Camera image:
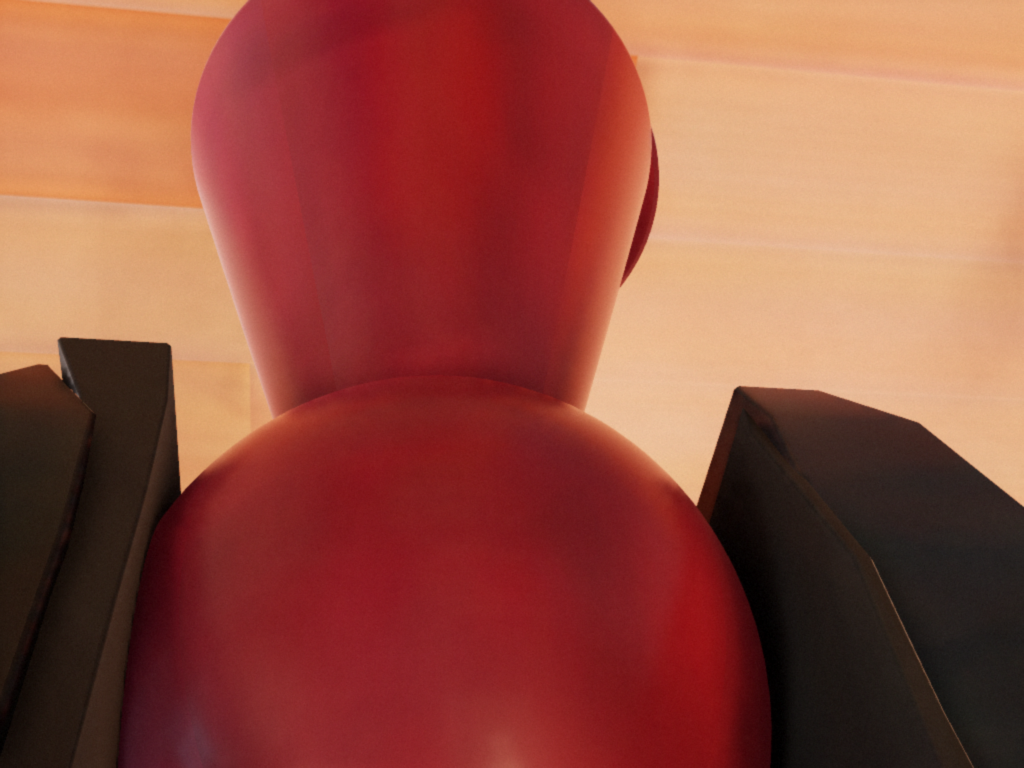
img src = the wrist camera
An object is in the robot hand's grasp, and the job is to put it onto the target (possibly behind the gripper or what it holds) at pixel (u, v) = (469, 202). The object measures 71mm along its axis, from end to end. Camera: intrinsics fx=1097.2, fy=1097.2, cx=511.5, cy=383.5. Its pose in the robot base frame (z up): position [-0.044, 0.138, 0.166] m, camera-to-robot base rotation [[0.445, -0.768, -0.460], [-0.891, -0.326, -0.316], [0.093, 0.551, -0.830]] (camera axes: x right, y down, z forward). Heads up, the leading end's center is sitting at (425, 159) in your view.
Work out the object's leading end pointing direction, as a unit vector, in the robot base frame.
[0.10, 0.03, -0.99]
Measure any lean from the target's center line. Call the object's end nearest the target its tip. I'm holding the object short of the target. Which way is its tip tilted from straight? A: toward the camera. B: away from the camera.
A
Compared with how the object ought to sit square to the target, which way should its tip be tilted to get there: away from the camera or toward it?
Away from the camera
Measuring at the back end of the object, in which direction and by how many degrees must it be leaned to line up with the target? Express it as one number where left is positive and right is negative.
-1.6°
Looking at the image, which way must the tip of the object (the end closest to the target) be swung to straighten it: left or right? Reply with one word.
left
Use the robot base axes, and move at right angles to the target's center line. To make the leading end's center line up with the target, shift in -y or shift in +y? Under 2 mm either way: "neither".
-y
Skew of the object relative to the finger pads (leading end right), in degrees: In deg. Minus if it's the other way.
+0.1
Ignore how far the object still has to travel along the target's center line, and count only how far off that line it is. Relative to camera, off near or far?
Near
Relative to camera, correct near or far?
Far
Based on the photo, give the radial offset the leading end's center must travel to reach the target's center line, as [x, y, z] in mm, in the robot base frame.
[-8.1, -9.0, 0.0]
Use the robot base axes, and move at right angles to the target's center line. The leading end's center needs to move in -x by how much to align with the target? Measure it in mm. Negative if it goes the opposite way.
+8.1
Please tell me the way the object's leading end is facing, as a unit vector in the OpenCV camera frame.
[-0.07, -0.64, 0.77]
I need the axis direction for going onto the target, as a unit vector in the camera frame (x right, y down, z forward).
[-0.09, -0.55, 0.83]
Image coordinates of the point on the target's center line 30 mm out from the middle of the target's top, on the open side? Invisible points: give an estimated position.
(491, 356)
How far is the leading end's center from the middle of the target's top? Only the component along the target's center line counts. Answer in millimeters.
15.6 mm
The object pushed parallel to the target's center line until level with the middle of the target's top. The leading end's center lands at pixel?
(420, 98)
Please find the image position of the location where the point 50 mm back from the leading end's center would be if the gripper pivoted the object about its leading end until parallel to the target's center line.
(453, 554)
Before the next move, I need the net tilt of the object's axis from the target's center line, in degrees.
6.1°
